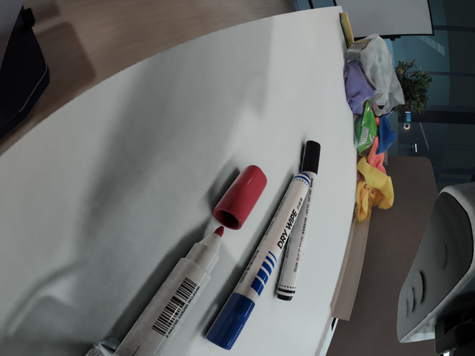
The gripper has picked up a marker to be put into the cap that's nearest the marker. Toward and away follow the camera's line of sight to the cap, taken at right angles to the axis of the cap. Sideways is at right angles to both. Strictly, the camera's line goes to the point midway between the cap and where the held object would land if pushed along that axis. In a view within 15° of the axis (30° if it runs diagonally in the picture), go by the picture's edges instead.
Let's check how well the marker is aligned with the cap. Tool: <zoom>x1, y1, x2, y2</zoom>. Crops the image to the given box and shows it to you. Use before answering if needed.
<zoom>150, 190, 250, 290</zoom>
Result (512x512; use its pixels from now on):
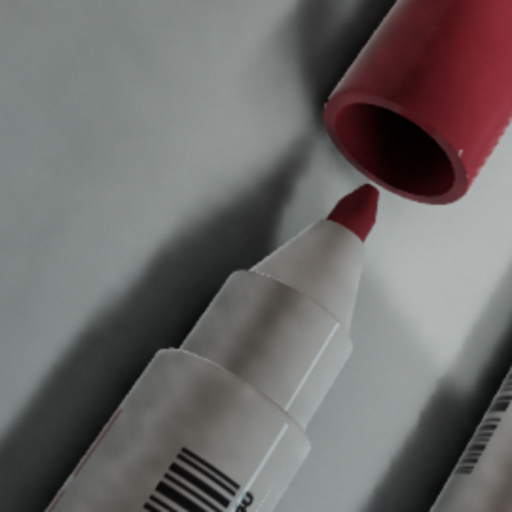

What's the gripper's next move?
Shift the marker 3 mm toward the camera. Then slide it straight in.
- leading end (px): [373, 186]
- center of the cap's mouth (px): [393, 151]
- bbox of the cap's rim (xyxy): [334, 102, 455, 196]
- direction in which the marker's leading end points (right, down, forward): [0.45, -0.64, 0.62]
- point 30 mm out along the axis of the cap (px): [208, 425]
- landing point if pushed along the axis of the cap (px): [388, 163]
